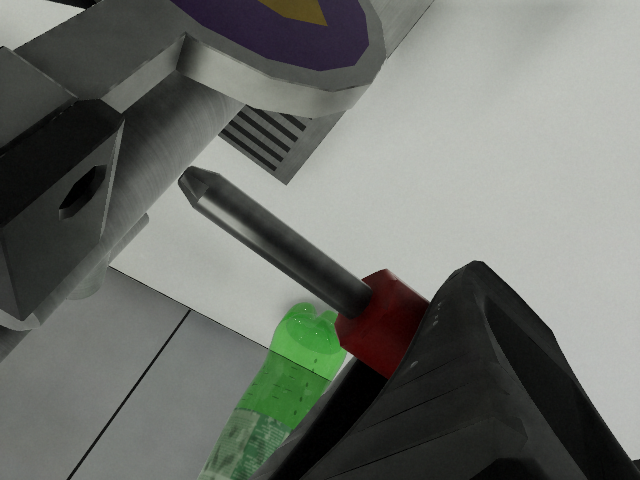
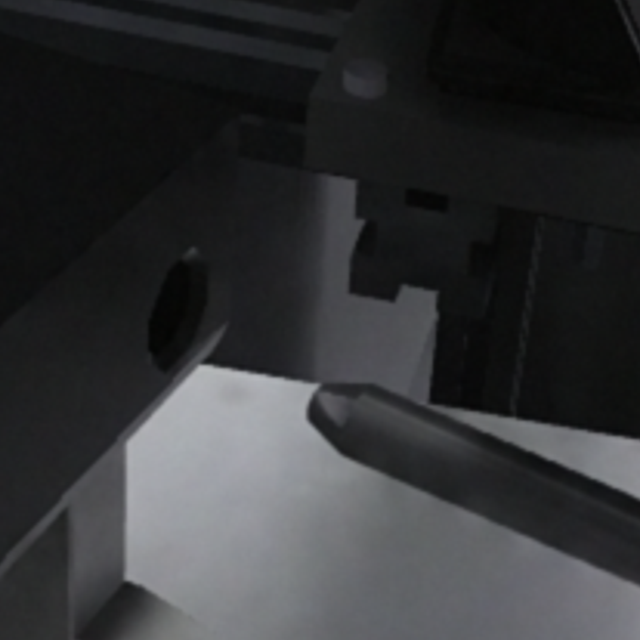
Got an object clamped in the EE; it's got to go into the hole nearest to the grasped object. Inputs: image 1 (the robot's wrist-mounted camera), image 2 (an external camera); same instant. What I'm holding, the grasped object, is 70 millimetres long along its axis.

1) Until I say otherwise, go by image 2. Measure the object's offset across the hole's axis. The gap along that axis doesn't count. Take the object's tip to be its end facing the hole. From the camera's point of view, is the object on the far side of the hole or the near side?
The far side
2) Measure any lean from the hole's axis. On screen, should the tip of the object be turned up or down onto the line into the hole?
down
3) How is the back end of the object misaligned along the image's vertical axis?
Tilted down
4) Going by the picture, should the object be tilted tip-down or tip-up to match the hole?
tip-down
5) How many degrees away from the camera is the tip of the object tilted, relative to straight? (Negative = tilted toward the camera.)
3°
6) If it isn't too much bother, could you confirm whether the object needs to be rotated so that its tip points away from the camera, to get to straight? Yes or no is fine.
No
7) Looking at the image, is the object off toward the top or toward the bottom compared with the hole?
It's off toward the bottom of the image.
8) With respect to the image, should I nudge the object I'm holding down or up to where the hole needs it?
up
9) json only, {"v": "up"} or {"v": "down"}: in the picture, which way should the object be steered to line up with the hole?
{"v": "up"}
